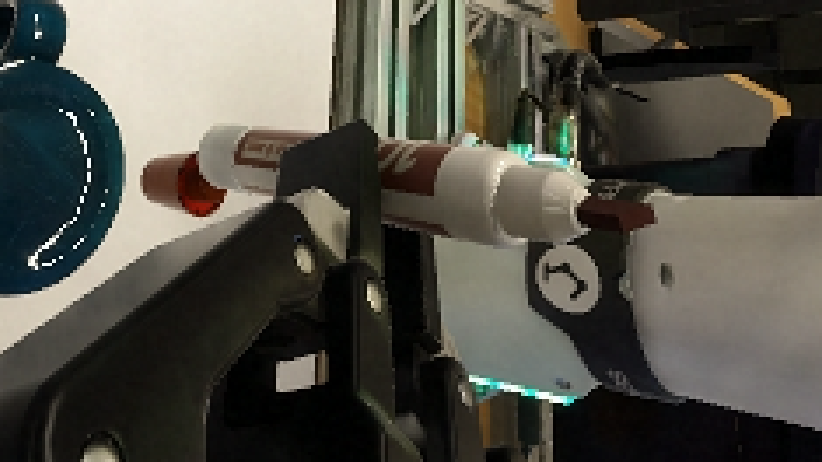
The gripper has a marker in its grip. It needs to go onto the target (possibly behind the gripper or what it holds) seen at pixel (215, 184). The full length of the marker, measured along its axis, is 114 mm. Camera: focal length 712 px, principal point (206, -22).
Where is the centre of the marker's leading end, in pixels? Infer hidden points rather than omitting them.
(224, 154)
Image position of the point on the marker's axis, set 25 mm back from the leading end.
(279, 163)
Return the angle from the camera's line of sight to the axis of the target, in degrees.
39
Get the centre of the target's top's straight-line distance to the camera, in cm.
21.1 cm
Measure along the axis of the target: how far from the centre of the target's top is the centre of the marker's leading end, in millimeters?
3 mm
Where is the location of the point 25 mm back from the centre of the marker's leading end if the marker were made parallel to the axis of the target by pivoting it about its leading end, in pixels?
(286, 156)
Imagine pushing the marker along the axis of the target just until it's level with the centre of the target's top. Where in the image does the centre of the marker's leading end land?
(217, 154)
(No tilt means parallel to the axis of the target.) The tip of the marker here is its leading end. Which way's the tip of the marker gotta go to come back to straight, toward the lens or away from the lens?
Toward
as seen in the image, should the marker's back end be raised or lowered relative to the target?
it should be raised.
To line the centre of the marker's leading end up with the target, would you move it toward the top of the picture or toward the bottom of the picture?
down
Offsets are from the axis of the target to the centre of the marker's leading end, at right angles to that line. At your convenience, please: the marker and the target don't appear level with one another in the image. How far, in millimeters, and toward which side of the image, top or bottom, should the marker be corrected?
Toward the bottom, 8 mm
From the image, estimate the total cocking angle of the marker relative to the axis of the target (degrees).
7
